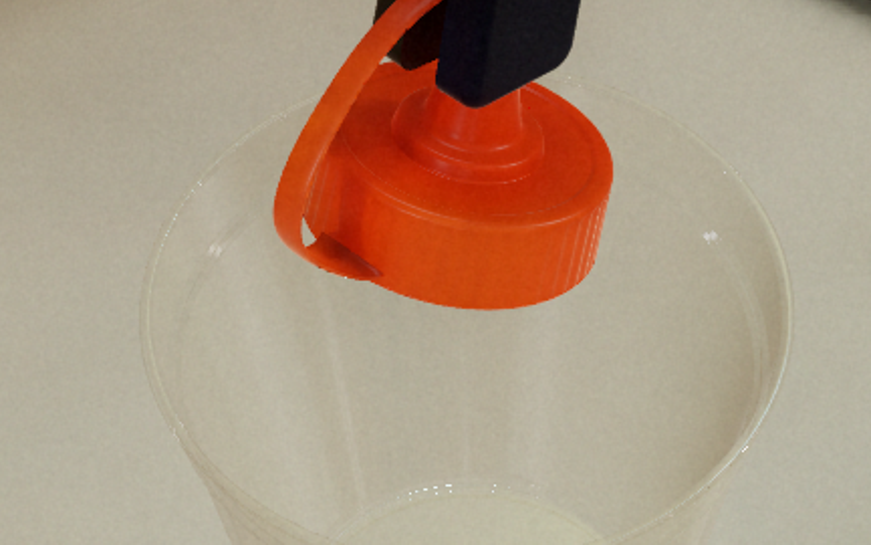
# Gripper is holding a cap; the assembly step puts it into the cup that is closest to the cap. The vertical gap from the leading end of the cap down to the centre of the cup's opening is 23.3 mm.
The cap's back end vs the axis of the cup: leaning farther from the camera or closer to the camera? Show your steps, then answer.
Leading end at (443, 222)
10 mm back along its center line: (457, 161)
If it were straight, that would be at (442, 174)
The difference has a component of 14.8 px farther from the camera
At about 5.63 px/mm, that's 14.8 / 5.63 = 2.6 mm
Its back end leans asin(2.6 / 10) = 15° that way, so its leading end points closer to the camera
Answer: Farther
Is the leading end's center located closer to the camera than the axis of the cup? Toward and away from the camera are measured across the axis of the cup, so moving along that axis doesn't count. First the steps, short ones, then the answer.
Leading end at (443, 222), cup at (466, 303)
Gap along the axis ≈ 23.3 mm
Pushed straight in, it lands at (445, 329)
Its miss has a component of 26.3 px closer to the camera
Scale that way ≈ 5.58 px/mm
Offset = 26.3 / 5.58 = 4.7 mm
Answer: Yes
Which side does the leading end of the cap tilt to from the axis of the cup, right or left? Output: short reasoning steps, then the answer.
Leading end at (443, 222)
10 mm back along its center line: (457, 161)
If it were straight, that would be at (442, 174)
The difference has a component of 15.0 px right
At about 7.42 px/mm, that's 15.0 / 7.42 = 2.0 mm
Its back end leans asin(2.0 / 10) = 12° that way, so its leading end points left
Answer: Left
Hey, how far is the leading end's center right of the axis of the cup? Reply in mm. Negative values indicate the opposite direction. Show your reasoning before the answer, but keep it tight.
Leading end at (443, 222), cup at (466, 303)
Gap along the axis ≈ 23.3 mm
Pushed straight in, it lands at (445, 329)
Its miss has a component of 21.2 px left
Scale that way ≈ 7.13 px/mm
Offset = 21.2 / 7.13 = 3.0 mm
Answer: -3.0
